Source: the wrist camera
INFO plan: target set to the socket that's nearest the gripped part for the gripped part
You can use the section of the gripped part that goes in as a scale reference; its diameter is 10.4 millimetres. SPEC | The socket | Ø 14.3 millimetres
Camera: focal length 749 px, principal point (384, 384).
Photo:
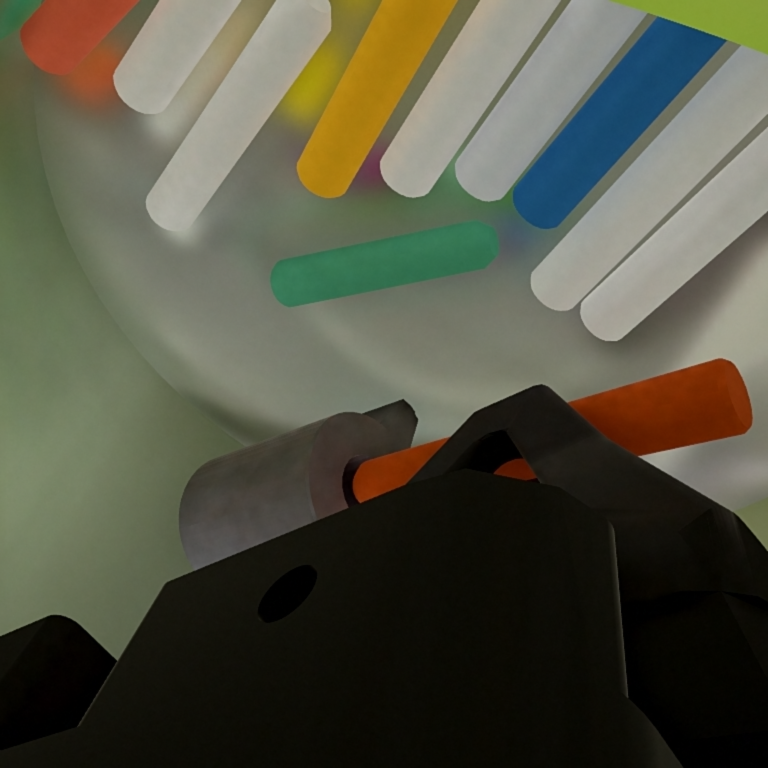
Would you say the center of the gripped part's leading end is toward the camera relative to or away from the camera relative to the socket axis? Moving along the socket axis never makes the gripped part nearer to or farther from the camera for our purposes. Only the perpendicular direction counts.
Toward
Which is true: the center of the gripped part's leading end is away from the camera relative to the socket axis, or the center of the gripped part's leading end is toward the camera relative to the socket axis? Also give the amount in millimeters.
Toward, 2.2 mm
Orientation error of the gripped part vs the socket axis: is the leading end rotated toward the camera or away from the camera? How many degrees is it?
Away, 1 deg
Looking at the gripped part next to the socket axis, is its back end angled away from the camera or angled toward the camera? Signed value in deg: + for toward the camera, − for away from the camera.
1
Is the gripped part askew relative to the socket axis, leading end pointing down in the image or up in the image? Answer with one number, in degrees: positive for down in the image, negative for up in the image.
-1
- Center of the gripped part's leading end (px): (364, 488)
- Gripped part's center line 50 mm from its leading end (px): (595, 430)
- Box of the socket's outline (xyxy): [342, 454, 390, 524]
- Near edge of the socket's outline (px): (343, 495)
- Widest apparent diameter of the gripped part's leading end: 44 px
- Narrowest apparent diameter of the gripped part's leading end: 29 px
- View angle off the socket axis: 50 deg
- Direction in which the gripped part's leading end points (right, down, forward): [-0.74, 0.27, 0.61]
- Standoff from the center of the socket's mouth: 1.3 mm
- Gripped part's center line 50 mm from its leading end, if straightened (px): (595, 425)
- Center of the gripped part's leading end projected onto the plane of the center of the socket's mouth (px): (359, 489)
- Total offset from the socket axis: 2.3 mm
